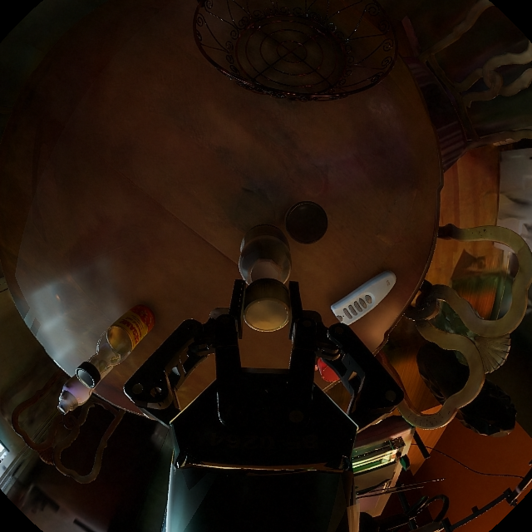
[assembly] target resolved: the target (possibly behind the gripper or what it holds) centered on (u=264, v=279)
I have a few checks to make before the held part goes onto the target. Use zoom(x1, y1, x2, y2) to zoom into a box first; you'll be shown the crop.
zoom(220, 240, 320, 340)
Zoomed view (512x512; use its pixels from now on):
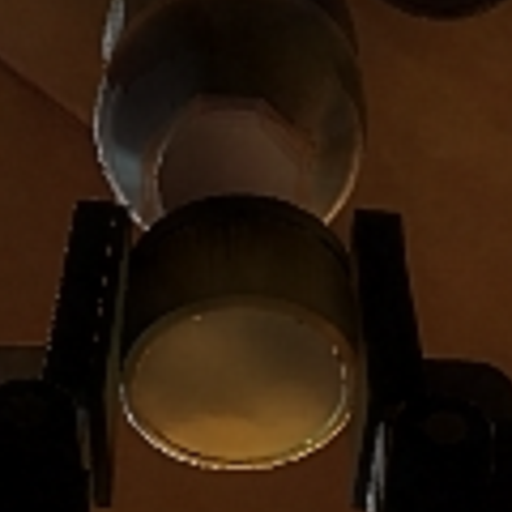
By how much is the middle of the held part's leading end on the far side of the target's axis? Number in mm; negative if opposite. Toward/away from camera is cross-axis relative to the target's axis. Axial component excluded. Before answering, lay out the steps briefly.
Leading end at [238, 289], target at [225, 202]
Gap along the axis ≈ 17.5 mm
Pushed straight on, it lands at [237, 248]
Its miss has a component of 45.9 px to the far side
Scale that way ≈ 6.14 px/mm
Offset = 45.9 / 6.14 = 7.5 mm
Answer: 7.5
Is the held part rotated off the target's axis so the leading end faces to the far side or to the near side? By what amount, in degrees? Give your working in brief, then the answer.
If it were straight, the held part would be seen about 21° from end-on
It's seen about 40° from end-on
Its tail end leans 40 - 21 = 19° to the far side, so its leading end points to the near side
Answer: near side, 19 deg
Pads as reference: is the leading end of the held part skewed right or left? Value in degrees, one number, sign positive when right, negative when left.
-1
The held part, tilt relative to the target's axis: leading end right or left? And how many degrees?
left, 1 deg
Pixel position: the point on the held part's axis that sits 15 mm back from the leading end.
[239, 362]
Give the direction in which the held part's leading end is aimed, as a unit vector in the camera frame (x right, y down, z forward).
[-0.01, -0.54, 0.84]
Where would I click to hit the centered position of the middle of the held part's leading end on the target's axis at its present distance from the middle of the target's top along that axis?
[223, 239]
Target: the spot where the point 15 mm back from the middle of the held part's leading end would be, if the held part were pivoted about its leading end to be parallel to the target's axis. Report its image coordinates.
[238, 331]
